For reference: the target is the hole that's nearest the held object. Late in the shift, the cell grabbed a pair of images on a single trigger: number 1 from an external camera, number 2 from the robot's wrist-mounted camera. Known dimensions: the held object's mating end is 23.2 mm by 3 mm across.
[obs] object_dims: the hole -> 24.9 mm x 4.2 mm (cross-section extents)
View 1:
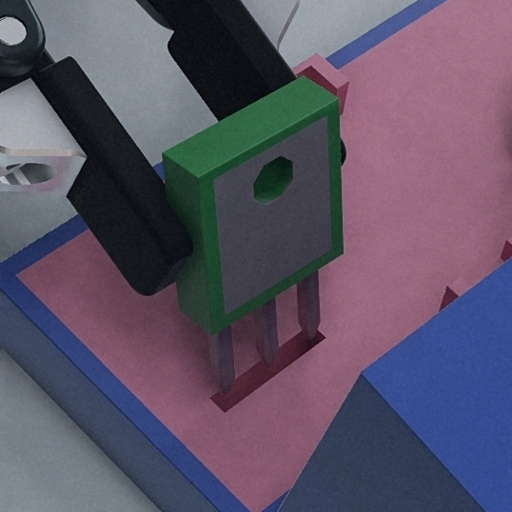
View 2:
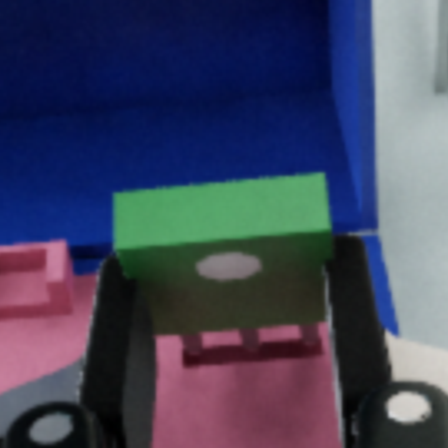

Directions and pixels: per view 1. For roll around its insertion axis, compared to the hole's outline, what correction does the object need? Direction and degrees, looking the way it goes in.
Counterclockwise 2°

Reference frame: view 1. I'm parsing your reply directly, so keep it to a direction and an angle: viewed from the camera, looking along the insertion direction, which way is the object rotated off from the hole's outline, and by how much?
clockwise 2°

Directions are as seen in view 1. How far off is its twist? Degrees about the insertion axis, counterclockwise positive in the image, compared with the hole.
-2

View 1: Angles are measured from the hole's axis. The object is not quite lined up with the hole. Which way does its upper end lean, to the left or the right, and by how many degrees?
To the left, 10°

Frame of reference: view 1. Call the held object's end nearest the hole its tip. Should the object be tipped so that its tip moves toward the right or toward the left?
Its tip should move toward the left.

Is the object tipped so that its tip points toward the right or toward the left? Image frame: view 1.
Its tip points toward the right.

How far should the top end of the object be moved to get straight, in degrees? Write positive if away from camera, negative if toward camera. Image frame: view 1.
-12°
